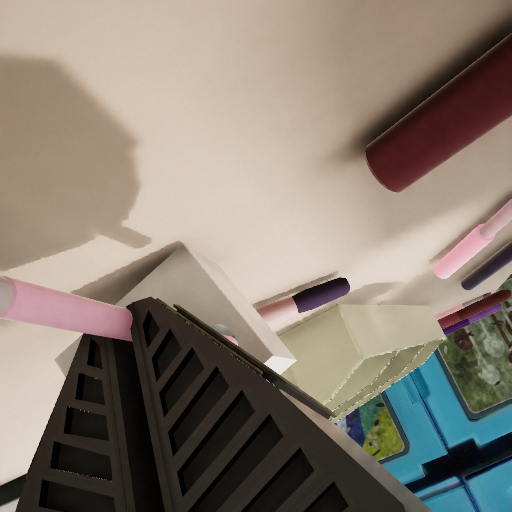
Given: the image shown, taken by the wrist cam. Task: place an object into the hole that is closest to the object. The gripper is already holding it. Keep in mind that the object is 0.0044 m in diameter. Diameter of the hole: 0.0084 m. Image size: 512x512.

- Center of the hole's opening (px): (217,343)
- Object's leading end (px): (229,347)
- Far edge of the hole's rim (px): (199,340)
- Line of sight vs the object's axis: 23 deg
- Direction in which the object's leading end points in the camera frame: [0.34, 0.24, 0.91]
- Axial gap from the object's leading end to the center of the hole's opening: 5.9 mm
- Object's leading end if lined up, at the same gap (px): (208,341)
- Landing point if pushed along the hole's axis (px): (237,348)
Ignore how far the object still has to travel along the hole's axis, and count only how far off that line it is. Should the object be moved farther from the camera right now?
Yes
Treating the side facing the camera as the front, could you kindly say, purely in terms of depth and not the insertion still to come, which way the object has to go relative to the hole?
Toward the back
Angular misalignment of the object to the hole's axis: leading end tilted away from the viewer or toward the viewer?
Toward
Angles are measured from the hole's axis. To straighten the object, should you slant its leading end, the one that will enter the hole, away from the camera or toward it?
away
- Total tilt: 6 deg
